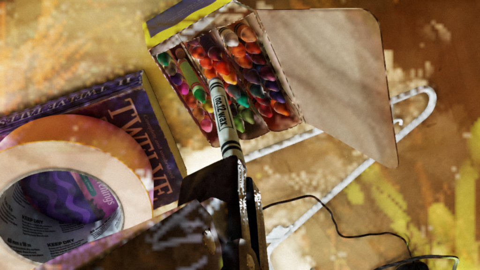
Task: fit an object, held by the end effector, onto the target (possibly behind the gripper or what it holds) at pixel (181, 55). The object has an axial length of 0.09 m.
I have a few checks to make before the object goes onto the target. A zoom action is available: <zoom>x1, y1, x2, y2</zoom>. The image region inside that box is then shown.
<zoom>130, 10, 260, 140</zoom>
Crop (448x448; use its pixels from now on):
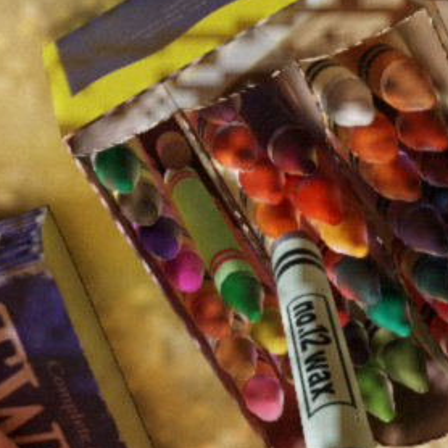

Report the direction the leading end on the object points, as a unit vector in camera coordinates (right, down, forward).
[-0.15, -0.51, 0.84]

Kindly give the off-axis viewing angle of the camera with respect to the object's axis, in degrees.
23°

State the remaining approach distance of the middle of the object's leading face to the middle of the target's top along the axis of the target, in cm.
9.7 cm

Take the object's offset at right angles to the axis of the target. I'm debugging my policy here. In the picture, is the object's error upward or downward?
Upward

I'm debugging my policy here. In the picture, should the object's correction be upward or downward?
Downward

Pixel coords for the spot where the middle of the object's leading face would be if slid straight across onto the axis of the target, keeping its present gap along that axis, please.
(261, 308)

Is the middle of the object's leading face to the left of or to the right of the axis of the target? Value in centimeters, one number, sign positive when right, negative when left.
0.6

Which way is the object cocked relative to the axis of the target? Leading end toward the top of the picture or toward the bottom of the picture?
Up

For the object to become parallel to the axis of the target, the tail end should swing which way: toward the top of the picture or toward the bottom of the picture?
Up

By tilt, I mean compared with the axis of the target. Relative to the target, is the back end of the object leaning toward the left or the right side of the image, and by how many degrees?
Toward the left side, 8 degrees

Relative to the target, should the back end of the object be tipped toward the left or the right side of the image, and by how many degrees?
Toward the right side, 8 degrees

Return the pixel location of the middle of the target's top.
(176, 155)

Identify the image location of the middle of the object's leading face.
(294, 251)

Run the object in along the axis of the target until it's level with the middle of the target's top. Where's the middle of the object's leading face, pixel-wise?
(198, 114)

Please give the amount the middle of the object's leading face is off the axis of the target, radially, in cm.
1.1 cm
